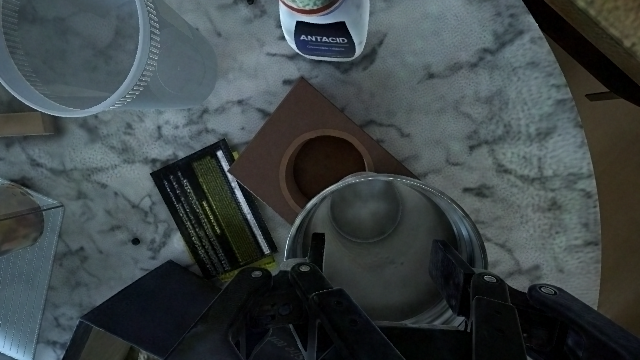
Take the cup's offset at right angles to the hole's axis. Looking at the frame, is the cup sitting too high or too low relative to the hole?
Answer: Too low
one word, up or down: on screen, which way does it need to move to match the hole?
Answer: up
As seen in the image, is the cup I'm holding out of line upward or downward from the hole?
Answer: downward
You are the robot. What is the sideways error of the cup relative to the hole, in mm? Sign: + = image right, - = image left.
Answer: +34.9 mm
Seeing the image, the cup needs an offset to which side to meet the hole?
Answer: The left
